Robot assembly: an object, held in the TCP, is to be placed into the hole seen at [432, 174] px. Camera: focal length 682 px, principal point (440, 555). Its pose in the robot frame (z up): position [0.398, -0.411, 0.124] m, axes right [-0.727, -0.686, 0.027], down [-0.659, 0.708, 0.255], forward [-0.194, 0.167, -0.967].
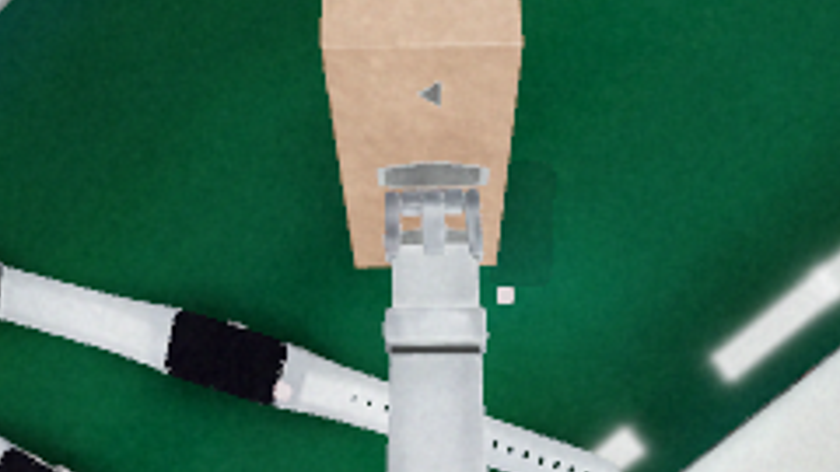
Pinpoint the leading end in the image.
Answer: (432, 190)
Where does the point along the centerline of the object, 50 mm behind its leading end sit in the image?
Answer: (430, 392)
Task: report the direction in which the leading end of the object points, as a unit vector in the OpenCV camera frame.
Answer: [0.00, -0.95, 0.31]
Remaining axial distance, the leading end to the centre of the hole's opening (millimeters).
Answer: 18.9 mm
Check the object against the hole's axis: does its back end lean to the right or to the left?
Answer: Left
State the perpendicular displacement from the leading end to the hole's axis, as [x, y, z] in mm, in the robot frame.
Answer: [-5.5, 4.9, -11.6]
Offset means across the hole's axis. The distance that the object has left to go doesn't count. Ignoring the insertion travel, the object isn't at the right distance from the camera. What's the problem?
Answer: It's too close to the camera.
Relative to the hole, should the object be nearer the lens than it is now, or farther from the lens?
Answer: Farther
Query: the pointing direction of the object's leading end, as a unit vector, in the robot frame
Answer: [0.56, -0.63, -0.54]
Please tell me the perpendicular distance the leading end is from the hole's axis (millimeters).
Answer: 13.7 mm
